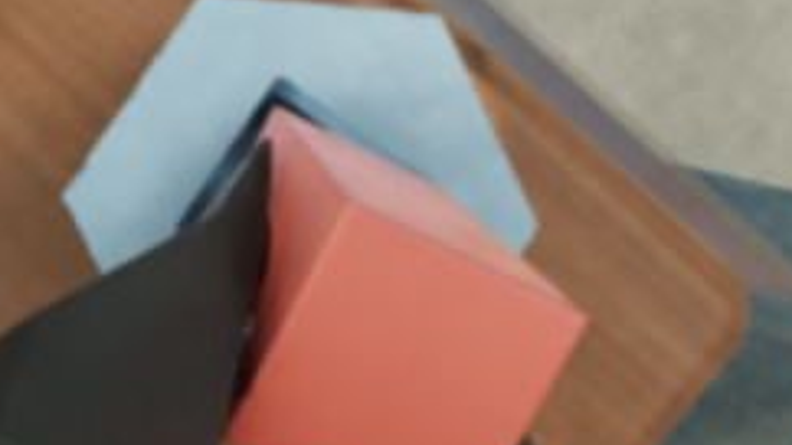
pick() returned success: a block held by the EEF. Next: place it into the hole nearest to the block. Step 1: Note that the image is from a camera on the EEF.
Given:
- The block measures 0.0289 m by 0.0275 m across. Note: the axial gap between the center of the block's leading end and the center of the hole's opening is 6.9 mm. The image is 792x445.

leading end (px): [317, 228]
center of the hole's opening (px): [308, 212]
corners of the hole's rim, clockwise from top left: [278, 74], [444, 189], [337, 348], [168, 237]
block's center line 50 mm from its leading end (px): [389, 343]
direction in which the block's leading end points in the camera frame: [-0.19, -0.25, 0.95]
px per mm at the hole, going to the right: 6.4
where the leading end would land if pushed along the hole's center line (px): [312, 225]

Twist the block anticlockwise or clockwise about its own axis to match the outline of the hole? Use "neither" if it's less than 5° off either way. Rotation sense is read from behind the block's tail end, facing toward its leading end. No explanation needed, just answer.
clockwise

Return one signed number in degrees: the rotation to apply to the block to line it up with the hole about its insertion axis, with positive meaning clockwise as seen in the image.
8

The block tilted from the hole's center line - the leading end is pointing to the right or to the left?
left

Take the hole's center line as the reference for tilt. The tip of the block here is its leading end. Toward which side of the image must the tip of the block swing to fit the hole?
Right

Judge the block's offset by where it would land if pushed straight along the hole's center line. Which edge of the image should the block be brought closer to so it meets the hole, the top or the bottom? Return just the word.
top

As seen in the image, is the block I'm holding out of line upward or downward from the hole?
downward

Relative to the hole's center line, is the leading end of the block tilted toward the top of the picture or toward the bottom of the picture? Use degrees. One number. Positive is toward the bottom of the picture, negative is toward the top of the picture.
-11

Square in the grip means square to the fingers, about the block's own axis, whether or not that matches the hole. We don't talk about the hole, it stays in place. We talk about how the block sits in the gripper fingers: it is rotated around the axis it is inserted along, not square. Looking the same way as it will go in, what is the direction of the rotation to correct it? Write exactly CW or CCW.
CW

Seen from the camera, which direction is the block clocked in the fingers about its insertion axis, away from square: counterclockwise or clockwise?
counterclockwise
